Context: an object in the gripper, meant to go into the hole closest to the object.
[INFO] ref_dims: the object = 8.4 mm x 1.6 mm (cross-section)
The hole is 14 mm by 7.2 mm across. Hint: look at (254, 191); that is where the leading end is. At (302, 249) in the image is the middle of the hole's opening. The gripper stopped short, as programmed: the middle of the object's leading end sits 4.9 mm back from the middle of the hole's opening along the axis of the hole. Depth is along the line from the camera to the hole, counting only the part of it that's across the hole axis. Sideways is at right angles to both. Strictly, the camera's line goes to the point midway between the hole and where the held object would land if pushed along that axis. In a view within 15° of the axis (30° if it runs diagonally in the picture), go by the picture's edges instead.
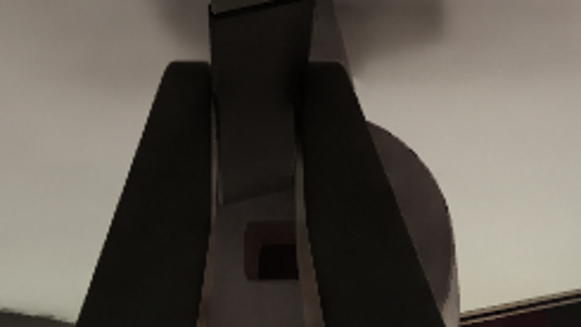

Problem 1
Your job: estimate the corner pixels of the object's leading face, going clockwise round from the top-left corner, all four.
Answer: (217, 193), (287, 176), (291, 189), (220, 206)
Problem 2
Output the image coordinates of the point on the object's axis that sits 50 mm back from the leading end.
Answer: (262, 43)
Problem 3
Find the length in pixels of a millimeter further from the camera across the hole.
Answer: 8.2
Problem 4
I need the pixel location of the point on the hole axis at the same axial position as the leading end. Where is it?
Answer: (297, 238)
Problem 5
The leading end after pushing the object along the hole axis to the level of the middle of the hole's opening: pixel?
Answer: (260, 203)
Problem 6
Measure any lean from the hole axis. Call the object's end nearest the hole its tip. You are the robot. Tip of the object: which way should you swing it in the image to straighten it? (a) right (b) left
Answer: a
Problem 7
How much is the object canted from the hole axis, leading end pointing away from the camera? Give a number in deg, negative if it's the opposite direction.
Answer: 7
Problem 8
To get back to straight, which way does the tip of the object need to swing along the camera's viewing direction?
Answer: Toward the camera
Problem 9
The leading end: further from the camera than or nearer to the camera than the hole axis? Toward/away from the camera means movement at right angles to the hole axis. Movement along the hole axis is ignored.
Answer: further
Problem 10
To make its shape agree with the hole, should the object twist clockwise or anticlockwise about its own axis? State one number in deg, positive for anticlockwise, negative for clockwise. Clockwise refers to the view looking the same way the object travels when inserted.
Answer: -15
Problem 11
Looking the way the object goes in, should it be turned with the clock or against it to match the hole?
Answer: With it
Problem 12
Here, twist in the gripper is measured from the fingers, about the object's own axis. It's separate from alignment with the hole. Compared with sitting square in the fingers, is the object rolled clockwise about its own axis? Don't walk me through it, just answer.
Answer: no
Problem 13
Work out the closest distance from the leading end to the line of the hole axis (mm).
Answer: 8 mm
